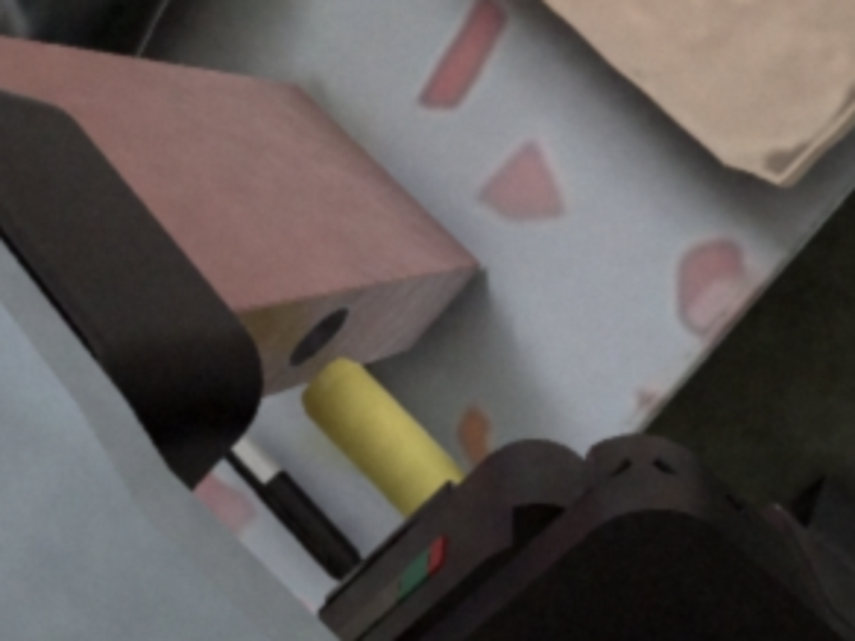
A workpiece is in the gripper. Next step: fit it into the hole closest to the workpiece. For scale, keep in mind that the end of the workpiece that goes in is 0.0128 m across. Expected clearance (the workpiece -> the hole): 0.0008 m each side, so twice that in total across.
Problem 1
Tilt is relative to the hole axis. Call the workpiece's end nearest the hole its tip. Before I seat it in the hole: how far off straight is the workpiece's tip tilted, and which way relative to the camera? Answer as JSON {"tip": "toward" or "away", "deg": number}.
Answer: {"tip": "toward", "deg": 5}
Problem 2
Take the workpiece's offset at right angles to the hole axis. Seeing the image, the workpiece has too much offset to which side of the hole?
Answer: The left
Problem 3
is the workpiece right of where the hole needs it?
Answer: no
